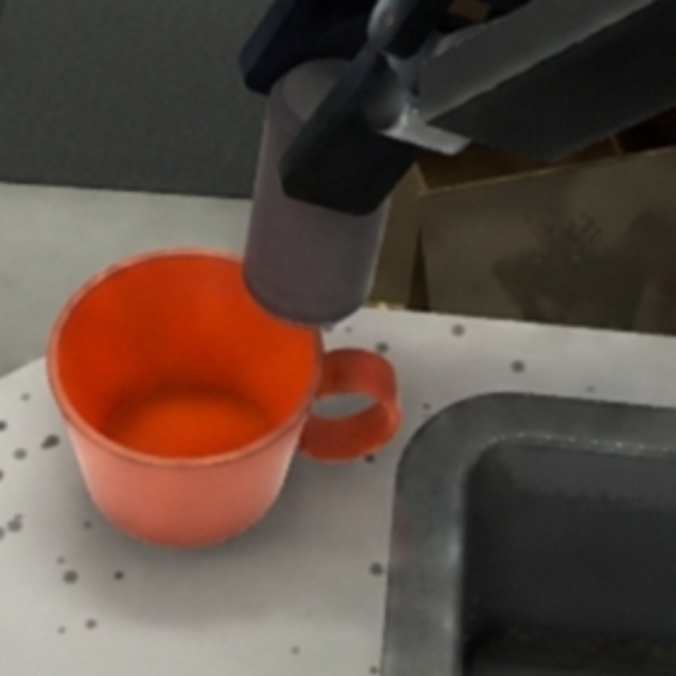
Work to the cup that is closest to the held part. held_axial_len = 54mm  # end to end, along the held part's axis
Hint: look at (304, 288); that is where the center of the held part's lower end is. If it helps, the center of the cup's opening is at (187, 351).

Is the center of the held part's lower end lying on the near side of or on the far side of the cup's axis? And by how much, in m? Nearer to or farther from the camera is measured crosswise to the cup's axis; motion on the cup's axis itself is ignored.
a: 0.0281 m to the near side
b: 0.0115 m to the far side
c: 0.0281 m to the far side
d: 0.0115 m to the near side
b
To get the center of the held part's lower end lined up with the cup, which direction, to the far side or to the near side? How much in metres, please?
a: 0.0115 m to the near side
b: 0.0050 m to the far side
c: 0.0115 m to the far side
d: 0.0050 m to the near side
a
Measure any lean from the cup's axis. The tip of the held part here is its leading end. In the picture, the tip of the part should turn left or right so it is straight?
right
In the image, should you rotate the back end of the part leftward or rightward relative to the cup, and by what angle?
Leftward, 5°
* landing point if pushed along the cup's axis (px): (302, 311)
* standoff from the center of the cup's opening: 0.0079 m
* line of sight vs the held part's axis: 45°
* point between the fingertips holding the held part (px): (307, 145)
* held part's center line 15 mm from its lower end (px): (314, 237)
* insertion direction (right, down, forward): [-0.09, 0.72, 0.69]
